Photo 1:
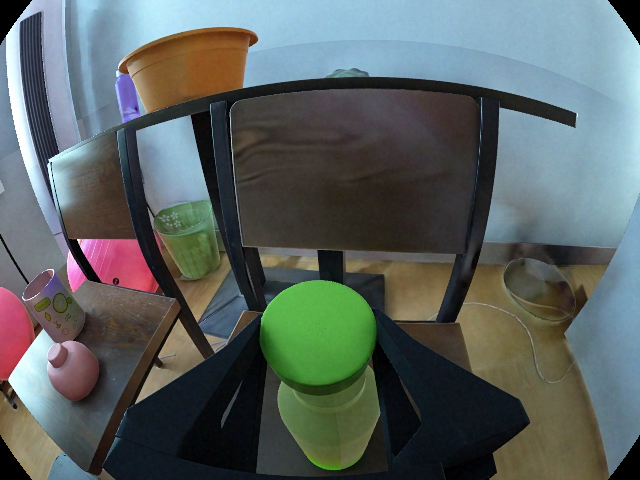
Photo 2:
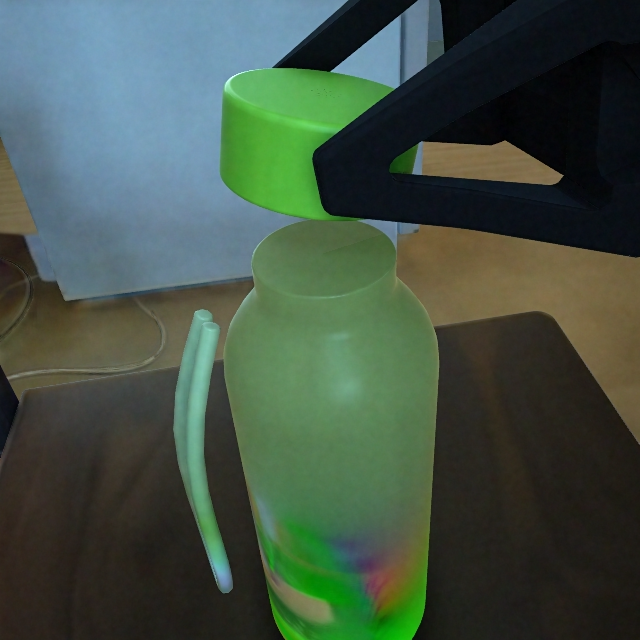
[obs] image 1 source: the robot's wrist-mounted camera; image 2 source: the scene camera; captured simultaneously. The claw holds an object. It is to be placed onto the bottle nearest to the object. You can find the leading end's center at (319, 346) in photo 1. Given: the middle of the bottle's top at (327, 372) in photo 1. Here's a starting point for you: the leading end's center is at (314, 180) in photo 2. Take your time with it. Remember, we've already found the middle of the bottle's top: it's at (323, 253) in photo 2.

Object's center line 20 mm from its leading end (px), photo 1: (317, 329)
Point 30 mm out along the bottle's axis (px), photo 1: (324, 342)
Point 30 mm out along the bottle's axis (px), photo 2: (316, 153)
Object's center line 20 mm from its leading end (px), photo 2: (324, 101)
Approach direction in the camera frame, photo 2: [0.06, 0.78, 0.63]
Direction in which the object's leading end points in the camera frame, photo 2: [-0.13, 0.82, 0.56]
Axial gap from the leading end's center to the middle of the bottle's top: 24 mm
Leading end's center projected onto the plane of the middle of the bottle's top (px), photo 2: (319, 259)
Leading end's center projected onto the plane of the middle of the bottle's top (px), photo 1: (322, 369)
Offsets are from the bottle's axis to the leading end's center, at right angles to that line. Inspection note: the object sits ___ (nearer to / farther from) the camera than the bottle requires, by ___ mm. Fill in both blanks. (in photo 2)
Nearer to, 3 mm
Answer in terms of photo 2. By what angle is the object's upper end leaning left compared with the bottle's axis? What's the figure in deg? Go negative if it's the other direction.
-10.9
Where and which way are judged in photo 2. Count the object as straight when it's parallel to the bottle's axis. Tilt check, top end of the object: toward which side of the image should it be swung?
Left
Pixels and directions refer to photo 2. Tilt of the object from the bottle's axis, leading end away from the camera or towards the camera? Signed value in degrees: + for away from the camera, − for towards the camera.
-4.5
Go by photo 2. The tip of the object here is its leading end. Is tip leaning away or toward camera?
toward
